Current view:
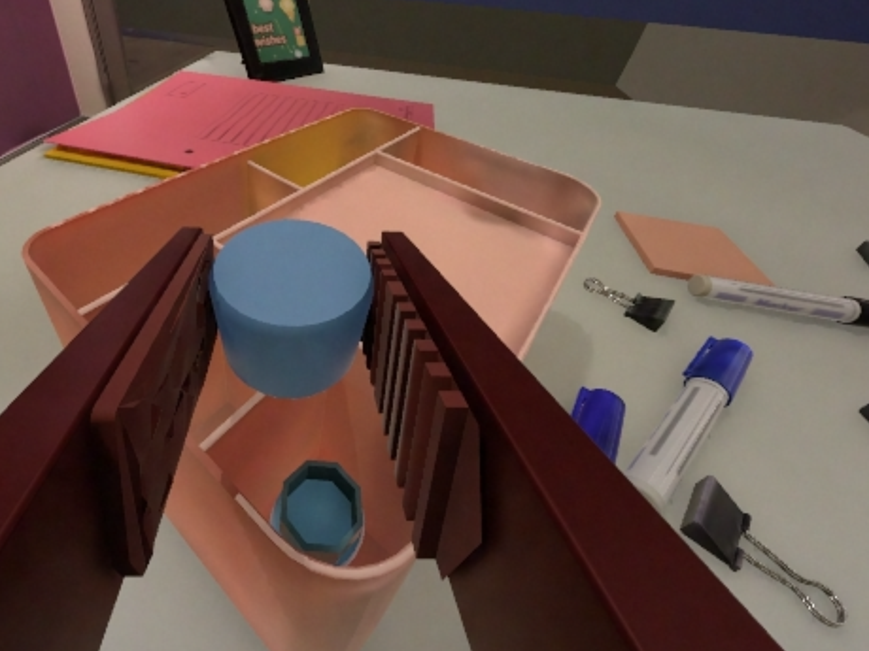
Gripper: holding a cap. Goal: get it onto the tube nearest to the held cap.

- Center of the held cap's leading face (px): (290, 343)
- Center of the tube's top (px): (321, 502)
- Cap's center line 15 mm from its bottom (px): (291, 290)
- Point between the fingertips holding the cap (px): (291, 285)
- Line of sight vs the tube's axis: 20°
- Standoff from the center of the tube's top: 43.7 mm
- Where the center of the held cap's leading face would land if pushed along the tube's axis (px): (283, 448)

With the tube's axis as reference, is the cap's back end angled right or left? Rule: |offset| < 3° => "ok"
ok

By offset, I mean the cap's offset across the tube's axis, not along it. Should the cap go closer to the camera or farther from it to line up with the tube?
Closer

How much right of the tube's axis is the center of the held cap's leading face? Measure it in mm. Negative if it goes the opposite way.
-11.3
